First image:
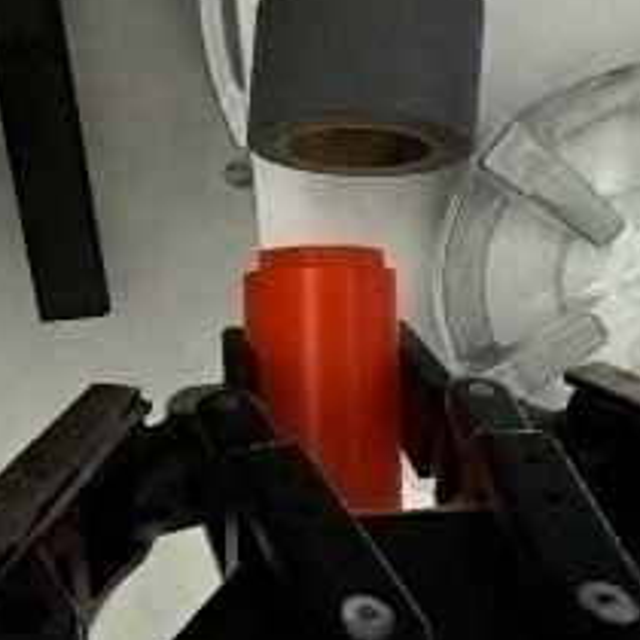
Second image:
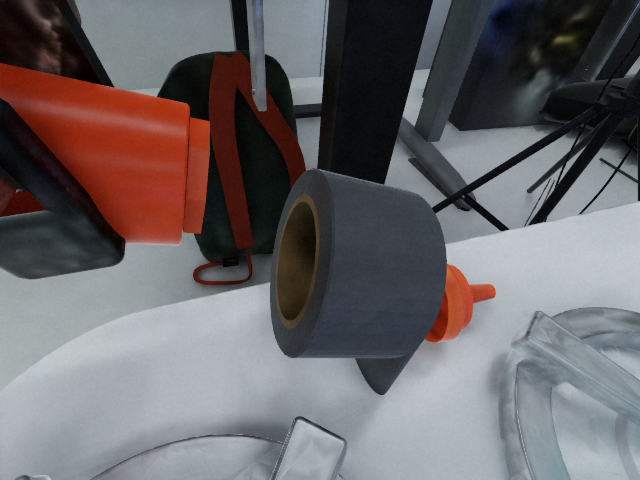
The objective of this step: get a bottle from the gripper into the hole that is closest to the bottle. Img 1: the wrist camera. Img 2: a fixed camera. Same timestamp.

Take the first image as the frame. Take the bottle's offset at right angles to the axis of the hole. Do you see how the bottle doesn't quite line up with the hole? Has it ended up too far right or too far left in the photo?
It's ended up too far left.
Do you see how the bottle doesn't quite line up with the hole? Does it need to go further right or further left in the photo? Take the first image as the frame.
It needs to go further right.
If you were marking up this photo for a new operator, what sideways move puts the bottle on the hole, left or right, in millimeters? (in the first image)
Right, 7.5 mm
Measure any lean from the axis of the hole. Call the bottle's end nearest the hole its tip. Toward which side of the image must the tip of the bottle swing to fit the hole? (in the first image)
Right
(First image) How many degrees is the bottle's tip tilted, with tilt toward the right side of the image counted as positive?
-4.5°
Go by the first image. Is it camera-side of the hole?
Yes.
